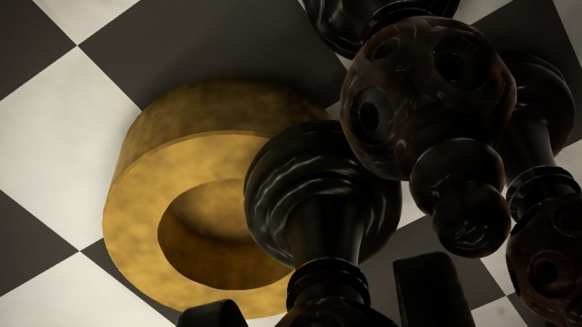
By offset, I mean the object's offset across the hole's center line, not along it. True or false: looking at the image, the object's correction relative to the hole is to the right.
False
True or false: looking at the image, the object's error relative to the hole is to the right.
True
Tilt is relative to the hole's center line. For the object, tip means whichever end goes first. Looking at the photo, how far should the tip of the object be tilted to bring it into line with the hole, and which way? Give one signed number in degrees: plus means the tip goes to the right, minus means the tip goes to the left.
-2°
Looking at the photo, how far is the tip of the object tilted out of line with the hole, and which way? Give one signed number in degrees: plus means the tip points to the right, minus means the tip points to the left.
2°
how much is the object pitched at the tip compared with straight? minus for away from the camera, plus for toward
-5°
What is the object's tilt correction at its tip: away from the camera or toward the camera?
The tip needs 5° toward the camera.
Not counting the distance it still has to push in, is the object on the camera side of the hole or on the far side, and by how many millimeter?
On the camera side, 14.4 mm.
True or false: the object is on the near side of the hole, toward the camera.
True
